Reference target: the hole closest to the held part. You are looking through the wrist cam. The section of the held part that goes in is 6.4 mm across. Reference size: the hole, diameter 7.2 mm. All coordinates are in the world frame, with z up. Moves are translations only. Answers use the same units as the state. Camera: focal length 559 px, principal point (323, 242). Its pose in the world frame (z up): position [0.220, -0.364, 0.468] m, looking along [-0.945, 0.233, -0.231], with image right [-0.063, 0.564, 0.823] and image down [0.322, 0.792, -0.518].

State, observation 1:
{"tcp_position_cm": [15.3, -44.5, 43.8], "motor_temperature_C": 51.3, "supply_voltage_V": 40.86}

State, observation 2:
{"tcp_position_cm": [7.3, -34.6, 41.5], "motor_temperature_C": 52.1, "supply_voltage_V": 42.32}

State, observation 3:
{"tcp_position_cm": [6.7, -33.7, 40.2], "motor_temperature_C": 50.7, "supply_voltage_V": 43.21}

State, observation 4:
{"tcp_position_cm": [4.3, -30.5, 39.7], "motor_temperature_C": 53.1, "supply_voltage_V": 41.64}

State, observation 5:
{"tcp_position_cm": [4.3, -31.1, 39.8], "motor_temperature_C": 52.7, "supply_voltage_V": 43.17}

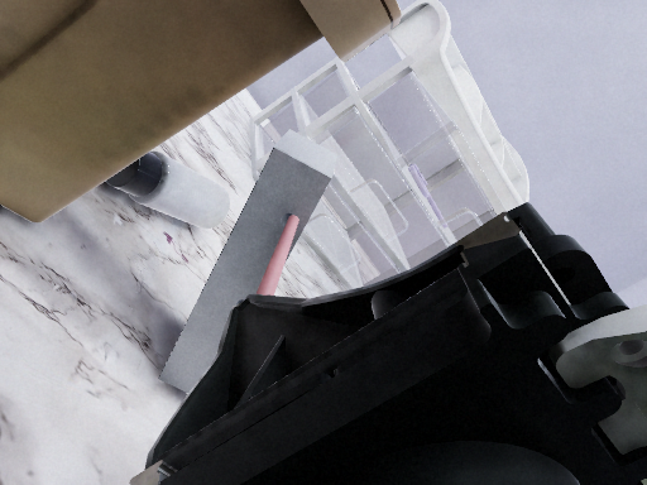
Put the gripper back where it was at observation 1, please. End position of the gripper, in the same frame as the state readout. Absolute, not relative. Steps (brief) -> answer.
Now at [4.3, -31.1, 39.8]
Move by [11.0, -13.4, 4.0]
x: 4.3 + 11.0 = 15.3
y: -31.1 - 13.4 = -44.5
z: 39.8 + 4.0 = 43.8
So: [15.3, -44.5, 43.8]

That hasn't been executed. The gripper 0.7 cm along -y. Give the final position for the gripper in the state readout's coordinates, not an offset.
[4.3, -31.8, 39.8]

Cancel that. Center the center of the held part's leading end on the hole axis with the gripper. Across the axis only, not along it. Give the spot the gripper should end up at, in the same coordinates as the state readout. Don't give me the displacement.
[4.3, -31.1, 39.5]

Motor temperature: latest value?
52.7 C
